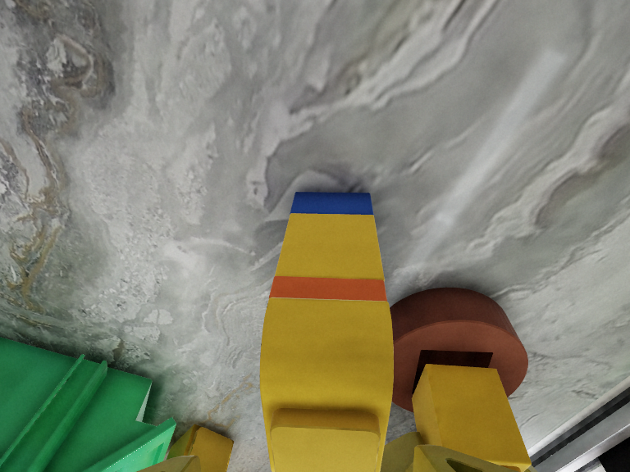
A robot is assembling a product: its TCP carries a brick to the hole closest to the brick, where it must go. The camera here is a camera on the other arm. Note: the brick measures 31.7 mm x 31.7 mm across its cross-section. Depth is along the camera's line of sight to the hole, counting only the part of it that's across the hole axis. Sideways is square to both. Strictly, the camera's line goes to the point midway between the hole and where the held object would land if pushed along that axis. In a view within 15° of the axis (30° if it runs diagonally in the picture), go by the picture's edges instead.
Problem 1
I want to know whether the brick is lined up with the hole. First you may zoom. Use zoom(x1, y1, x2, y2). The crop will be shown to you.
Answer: zoom(380, 312, 540, 472)
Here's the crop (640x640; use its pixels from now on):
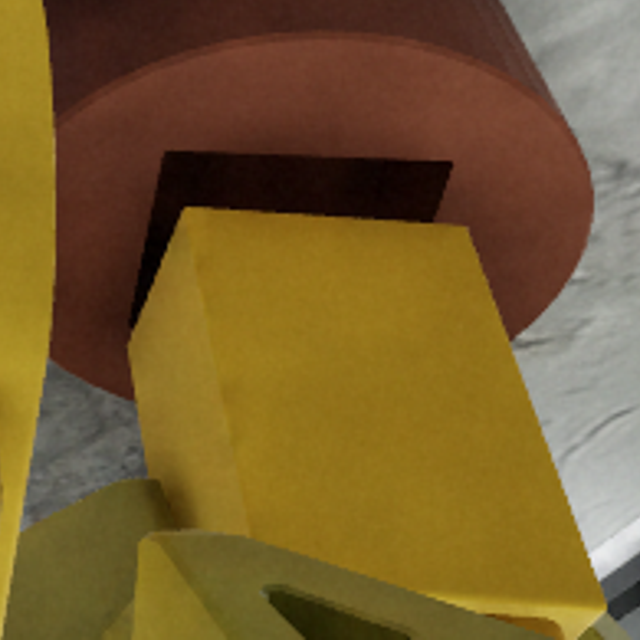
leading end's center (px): (287, 289)
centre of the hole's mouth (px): (282, 249)
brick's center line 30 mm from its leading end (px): (358, 565)
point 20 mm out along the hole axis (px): (329, 404)
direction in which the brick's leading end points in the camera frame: [0.05, -0.62, 0.78]
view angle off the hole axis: 53 deg
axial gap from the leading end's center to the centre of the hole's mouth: 0.0042 m
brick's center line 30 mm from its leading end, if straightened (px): (364, 548)
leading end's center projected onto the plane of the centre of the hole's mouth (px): (278, 259)
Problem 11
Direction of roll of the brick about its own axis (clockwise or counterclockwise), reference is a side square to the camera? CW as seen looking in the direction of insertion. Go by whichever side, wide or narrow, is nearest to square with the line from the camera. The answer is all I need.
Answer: clockwise
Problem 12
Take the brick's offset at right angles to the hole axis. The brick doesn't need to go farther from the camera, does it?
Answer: No, it doesn't.
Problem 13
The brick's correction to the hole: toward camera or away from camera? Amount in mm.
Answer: Toward camera, 1.8 mm.
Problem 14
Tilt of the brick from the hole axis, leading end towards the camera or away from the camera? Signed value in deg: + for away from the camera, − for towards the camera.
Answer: -7
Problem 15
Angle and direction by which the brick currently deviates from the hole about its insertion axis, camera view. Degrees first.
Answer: 3° clockwise
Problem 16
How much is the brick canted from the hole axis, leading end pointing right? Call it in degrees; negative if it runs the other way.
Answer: 2
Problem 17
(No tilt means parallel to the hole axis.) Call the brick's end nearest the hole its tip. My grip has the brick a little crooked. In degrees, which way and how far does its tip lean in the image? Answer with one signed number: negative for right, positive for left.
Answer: -2°
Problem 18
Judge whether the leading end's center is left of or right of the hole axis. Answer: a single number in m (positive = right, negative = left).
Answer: -0.0008
